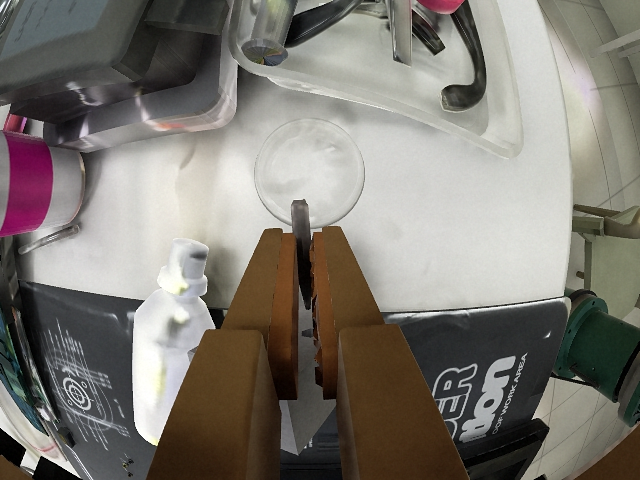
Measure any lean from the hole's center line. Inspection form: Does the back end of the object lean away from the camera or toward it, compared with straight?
The back end leans 5° toward the camera.
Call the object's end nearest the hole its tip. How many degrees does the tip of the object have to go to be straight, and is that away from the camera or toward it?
5°, toward the camera
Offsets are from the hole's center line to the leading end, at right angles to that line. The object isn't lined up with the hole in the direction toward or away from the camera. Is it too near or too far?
Too near
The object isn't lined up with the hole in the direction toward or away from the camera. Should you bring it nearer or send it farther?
Farther
